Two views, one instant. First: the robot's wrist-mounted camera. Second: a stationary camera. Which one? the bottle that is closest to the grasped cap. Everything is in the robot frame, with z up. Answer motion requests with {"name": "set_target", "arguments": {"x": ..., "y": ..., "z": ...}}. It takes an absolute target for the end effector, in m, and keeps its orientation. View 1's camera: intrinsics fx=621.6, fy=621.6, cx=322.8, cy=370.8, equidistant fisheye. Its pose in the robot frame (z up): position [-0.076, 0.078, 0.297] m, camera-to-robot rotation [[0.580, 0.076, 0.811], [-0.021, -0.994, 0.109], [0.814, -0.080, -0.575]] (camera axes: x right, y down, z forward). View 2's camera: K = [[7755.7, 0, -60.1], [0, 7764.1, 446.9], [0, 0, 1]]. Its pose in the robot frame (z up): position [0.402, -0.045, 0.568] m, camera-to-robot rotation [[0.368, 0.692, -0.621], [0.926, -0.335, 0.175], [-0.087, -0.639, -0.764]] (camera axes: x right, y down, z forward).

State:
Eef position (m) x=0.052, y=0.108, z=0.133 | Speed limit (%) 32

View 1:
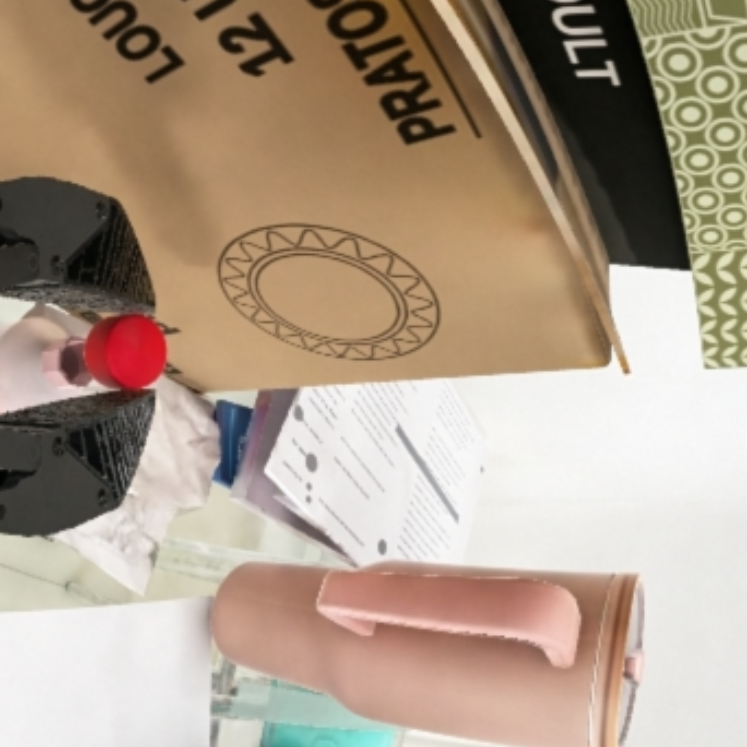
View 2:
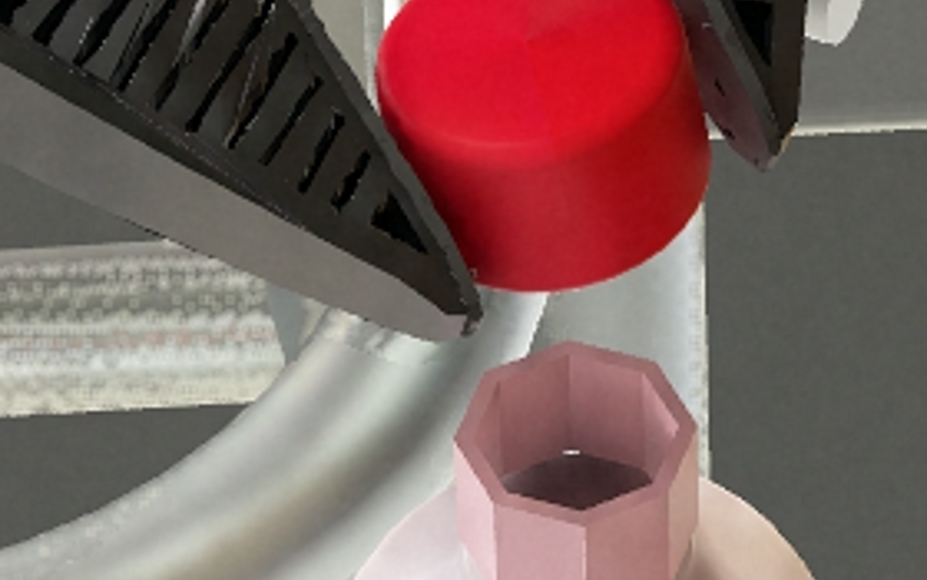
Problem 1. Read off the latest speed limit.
32%
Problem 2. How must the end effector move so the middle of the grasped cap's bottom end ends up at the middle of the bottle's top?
{"name": "set_target", "arguments": {"x": 0.054, "y": 0.108, "z": 0.107}}
